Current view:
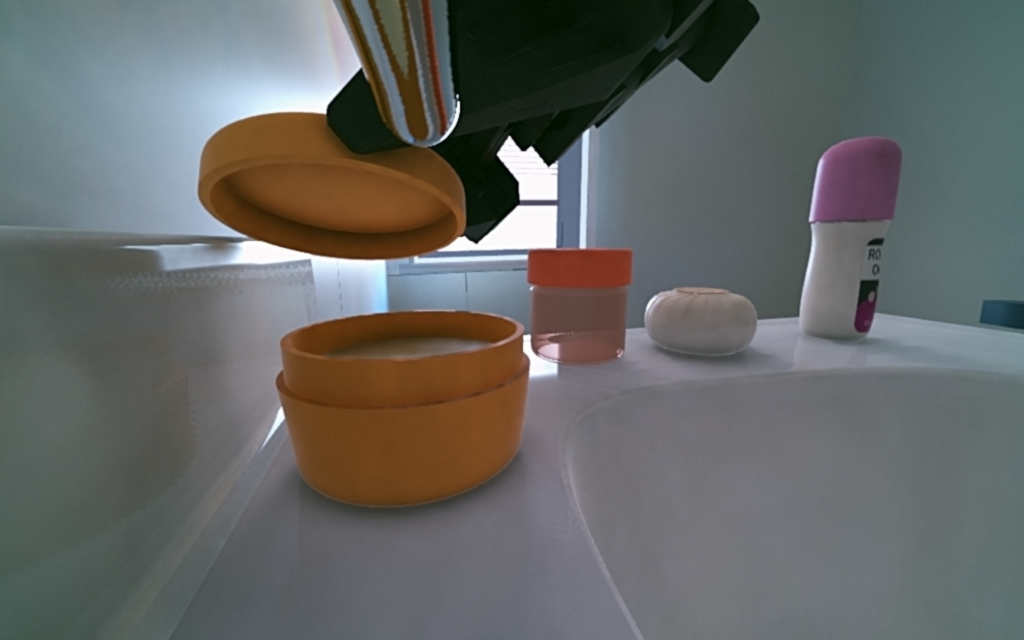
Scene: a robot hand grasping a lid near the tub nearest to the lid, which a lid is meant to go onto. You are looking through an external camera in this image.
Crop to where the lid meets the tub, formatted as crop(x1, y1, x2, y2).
crop(110, 0, 710, 600)
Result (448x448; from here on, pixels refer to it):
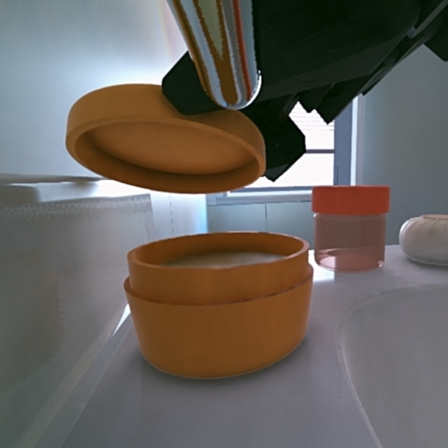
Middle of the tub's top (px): [224, 245]
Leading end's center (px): [177, 167]
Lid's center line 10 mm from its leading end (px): [177, 144]
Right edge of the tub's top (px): [305, 239]
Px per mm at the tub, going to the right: 2.6
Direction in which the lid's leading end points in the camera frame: [0.05, 0.98, -0.17]
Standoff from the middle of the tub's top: 30.7 mm
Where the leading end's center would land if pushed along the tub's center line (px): [183, 239]

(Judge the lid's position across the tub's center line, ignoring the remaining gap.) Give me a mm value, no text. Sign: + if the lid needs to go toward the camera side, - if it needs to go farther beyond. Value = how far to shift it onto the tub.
17.7

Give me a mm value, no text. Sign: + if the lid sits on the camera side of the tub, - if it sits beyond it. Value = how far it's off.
-17.7

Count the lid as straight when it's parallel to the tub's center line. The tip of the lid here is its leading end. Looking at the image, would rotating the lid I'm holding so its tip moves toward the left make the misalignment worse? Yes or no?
Yes

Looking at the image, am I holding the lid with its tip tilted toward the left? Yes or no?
Yes

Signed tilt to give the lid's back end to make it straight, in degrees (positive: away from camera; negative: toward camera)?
-20°

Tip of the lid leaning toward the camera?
Yes
